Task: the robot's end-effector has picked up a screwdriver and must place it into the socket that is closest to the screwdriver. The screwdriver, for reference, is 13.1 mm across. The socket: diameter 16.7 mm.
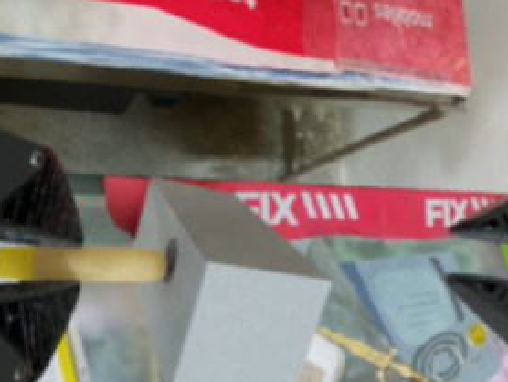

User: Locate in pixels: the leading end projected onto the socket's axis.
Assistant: (165, 259)

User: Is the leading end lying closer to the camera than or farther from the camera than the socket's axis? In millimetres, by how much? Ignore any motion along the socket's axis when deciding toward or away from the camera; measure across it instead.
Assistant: Hard to tell from this view: probably between 7.0 mm closer and 5.0 mm farther. A closer look or another angle would help.

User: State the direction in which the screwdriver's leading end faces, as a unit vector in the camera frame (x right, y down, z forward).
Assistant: [0.88, 0.07, 0.47]

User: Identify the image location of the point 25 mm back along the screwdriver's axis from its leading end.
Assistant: (100, 264)

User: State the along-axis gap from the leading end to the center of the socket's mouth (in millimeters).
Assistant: 2.0

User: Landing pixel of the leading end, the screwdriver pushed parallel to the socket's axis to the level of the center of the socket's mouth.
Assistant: (167, 266)

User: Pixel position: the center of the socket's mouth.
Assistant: (169, 260)

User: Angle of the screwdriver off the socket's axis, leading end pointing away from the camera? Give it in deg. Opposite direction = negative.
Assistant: 3

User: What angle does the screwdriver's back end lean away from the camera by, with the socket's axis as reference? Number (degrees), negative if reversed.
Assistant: -3

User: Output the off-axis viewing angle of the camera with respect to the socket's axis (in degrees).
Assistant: 75

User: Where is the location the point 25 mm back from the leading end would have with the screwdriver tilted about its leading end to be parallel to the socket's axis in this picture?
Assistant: (100, 256)

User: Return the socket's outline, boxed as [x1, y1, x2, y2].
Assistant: [163, 240, 176, 281]

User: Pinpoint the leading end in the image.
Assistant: (163, 265)
